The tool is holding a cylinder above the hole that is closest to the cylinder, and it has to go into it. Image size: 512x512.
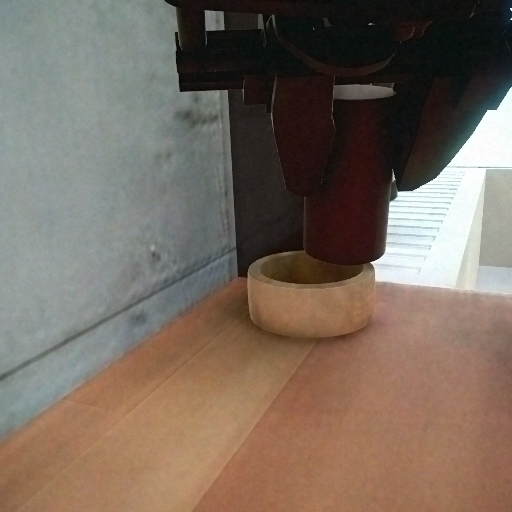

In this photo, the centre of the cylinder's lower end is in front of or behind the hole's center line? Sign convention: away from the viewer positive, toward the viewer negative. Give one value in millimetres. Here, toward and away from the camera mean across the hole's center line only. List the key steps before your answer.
Lower end at (344,247), hole at (310,266)
Gap along the axis ≈ 3.5 mm
Pushed straight in, it lands at (343,257)
Its miss has a component of 8.8 px away from the viewer
Scale that way ≈ 0.89 px/mm
Offset = 8.8 / 0.89 = 9.9 mm
Answer: +9.9
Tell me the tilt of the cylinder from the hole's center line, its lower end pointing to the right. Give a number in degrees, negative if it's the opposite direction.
-2
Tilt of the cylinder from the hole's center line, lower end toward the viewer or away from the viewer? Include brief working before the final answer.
If it were straight, the cylinder would be seen about 74° from end-on
It's seen about 65° from end-on
Its rear end leans 74 - 65 = 9° toward the viewer, so its lower end points away from the viewer
Answer: Away
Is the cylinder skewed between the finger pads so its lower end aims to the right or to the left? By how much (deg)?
0°
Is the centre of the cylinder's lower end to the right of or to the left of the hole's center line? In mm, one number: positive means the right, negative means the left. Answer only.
+10.9
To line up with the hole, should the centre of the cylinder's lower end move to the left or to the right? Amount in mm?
Left, 10.9 mm
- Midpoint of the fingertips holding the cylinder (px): (346,162)
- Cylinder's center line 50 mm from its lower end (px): (351,94)
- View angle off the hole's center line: 72°
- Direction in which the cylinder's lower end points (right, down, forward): [0.03, 0.90, 0.43]
